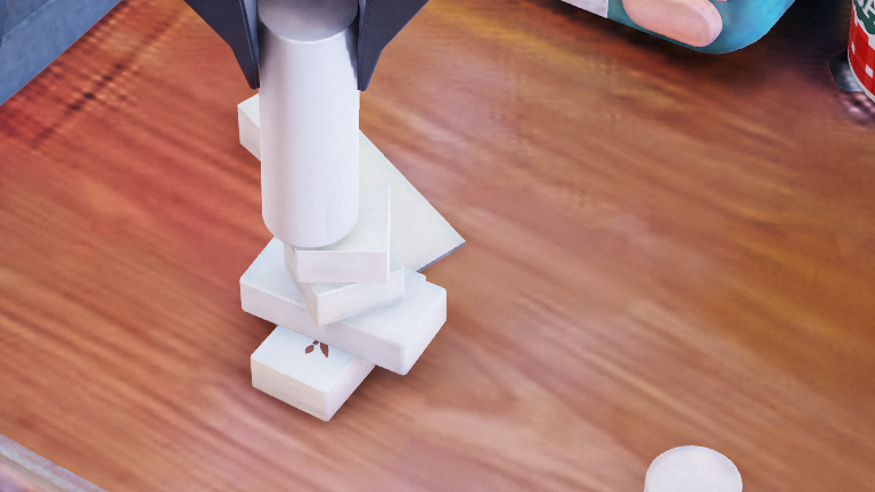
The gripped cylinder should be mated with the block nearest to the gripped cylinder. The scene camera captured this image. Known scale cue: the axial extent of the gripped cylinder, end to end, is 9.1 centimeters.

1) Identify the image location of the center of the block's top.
[343, 217]
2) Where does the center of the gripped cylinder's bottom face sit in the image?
[310, 212]
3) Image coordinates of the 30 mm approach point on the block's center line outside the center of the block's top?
[340, 149]
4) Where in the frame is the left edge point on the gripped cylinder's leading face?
[262, 214]
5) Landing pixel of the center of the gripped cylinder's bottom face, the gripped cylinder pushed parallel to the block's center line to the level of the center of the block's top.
[310, 219]
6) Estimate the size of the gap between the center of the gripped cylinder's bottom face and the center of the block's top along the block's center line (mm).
3
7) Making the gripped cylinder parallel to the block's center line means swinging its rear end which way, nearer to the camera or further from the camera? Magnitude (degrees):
3° further
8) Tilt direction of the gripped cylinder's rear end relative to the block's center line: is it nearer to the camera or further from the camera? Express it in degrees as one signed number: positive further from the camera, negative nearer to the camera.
-3
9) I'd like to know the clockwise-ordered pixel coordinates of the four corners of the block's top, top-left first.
[298, 184], [390, 184], [388, 251], [294, 251]
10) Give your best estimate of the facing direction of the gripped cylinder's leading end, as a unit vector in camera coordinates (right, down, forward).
[-0.01, 0.66, 0.75]
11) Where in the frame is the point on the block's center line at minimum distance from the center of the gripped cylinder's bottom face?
[342, 211]
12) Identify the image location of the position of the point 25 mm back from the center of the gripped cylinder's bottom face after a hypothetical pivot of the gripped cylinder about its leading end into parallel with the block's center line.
[307, 155]
